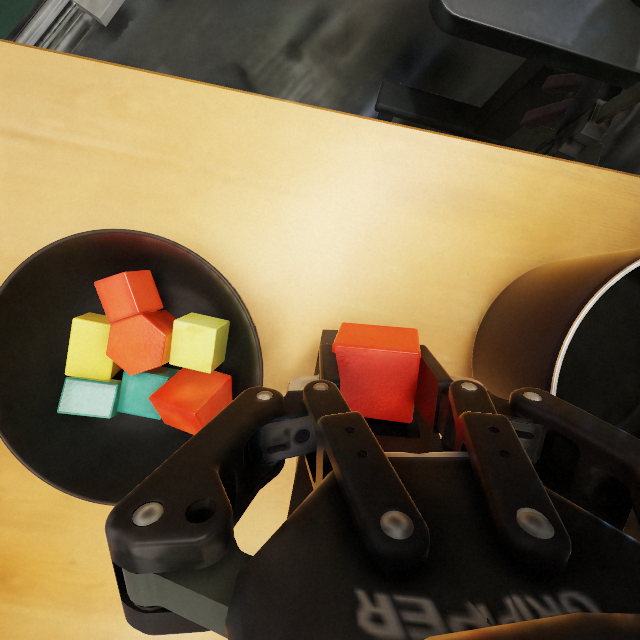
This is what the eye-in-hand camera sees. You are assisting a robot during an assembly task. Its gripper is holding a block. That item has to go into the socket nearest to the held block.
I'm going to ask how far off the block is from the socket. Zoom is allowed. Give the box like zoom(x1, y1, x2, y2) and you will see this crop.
zoom(290, 290, 460, 460)
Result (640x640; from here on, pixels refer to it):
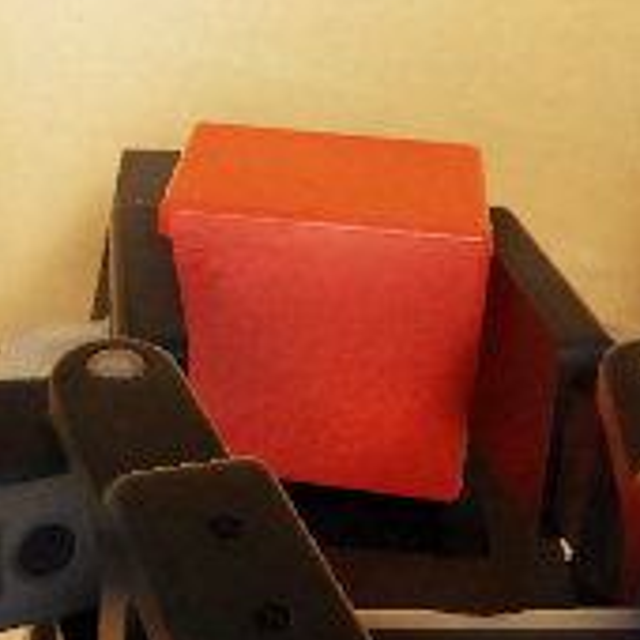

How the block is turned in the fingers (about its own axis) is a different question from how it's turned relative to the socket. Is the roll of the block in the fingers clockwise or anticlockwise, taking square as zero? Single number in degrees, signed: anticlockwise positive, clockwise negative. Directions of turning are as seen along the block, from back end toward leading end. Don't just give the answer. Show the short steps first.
Across its leading end, its midline runs from (169, 406) to (456, 443)
Square in the fingers, that would run from (168, 424) to (452, 423)
So it's rolled about 13° clockwise
Answer: -13

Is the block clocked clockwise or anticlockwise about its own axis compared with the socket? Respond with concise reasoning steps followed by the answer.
Across its leading end, its midline runs from (169, 406) to (456, 443)
Matched to the socket, that would run from (168, 415) to (455, 433)
So it's rolled about 7° clockwise
Answer: clockwise

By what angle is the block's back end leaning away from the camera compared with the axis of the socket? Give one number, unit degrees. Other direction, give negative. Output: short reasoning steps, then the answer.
If it were straight, the block would be seen about 51° from end-on
It's seen about 55° from end-on
Its back end leans 55 - 51 = 4° further from the camera, so its leading end points nearer to the camera
Answer: +4

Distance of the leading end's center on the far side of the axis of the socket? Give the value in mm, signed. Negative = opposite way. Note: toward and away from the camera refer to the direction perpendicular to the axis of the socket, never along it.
+0.8

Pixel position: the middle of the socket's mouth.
(308, 458)

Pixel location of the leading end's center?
(310, 424)

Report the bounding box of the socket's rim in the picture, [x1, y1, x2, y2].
[137, 374, 492, 559]

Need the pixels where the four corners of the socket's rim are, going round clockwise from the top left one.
(154, 374), (457, 393), (492, 559), (137, 533)

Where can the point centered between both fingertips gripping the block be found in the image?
(309, 272)

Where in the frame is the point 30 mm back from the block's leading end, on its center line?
(326, 212)

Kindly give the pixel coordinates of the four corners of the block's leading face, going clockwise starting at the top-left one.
(185, 354), (454, 386), (459, 507), (152, 465)

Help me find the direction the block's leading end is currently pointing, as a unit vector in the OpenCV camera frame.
[-0.01, 0.92, 0.38]

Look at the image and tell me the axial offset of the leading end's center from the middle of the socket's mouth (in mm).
4.9 mm

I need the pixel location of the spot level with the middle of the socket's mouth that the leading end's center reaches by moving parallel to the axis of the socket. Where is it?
(307, 454)

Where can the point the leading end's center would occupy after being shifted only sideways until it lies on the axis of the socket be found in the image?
(311, 428)
